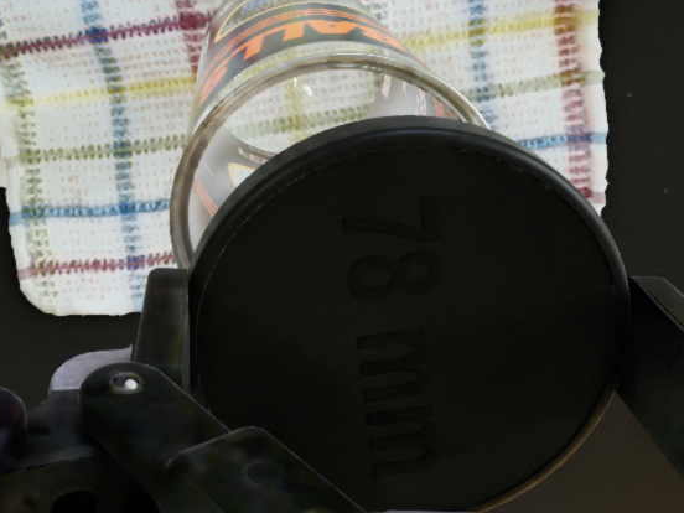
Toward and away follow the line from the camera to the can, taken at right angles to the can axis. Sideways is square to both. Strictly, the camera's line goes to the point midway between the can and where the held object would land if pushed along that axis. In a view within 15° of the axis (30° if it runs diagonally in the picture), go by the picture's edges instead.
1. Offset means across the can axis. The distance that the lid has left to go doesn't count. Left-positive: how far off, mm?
-3.9 mm
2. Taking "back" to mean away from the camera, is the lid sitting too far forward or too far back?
too far back
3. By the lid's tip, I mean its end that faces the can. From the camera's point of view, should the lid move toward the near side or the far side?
Toward the near side.
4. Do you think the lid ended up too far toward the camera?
No
